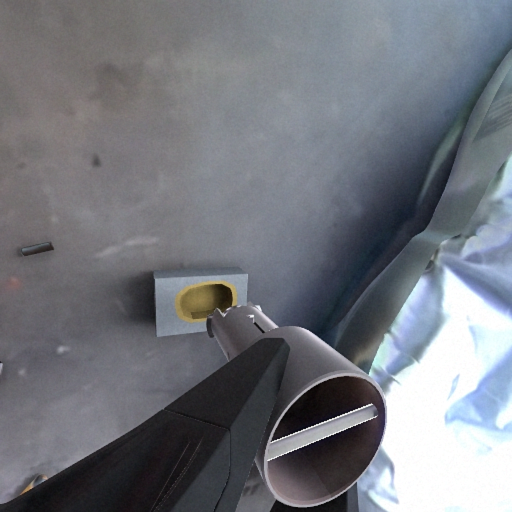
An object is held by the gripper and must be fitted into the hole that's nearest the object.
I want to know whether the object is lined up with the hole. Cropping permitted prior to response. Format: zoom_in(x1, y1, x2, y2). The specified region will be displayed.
zoom_in(130, 242, 400, 512)
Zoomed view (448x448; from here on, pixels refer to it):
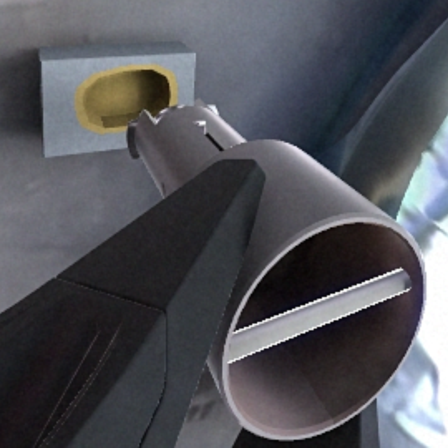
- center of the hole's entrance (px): (128, 98)
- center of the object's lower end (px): (172, 129)
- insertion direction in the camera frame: [-0.34, -0.18, 0.92]
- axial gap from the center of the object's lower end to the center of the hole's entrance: 28.6 mm
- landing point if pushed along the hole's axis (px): (153, 102)

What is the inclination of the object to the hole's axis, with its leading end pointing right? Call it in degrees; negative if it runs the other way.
-1

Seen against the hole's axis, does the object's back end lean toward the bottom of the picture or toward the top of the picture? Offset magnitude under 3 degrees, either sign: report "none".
none

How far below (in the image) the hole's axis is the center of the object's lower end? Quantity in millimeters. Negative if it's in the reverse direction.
2.8

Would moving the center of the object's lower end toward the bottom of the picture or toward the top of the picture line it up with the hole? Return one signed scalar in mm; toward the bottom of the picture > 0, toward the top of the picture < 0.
-2.8
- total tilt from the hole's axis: 2 degrees
